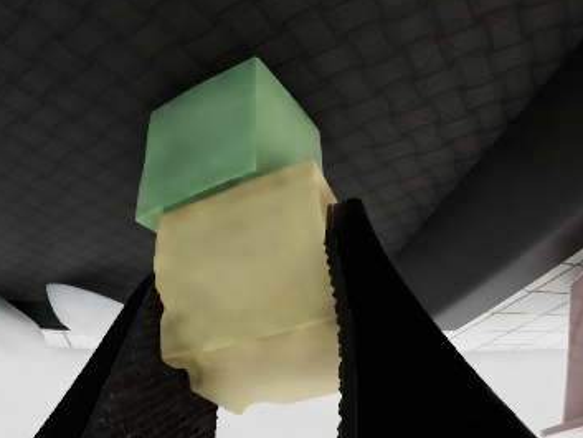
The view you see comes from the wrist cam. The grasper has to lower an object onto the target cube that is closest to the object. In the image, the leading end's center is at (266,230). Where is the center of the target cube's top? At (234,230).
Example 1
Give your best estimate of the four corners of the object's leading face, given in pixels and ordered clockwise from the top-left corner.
(158,213), (314,153), (362,246), (232,286)
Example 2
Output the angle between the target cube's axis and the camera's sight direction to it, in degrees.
61
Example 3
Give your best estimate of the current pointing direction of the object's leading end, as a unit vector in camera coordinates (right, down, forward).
[-0.09, -0.84, 0.54]
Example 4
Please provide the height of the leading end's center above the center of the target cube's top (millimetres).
4.0
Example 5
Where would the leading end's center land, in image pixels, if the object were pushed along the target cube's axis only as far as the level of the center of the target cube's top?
(266,215)
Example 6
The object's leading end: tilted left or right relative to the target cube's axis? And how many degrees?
1° left
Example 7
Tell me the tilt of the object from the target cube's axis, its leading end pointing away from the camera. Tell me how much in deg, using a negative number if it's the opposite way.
10
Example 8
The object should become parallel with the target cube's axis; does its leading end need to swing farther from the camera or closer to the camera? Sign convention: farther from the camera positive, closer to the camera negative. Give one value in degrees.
-10
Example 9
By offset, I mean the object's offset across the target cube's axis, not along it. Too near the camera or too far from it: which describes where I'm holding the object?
Too near the camera.
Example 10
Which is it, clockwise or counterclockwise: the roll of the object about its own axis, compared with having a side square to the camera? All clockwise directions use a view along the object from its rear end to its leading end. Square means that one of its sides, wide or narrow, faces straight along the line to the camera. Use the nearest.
Counterclockwise
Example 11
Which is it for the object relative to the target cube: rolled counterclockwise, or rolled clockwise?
Clockwise
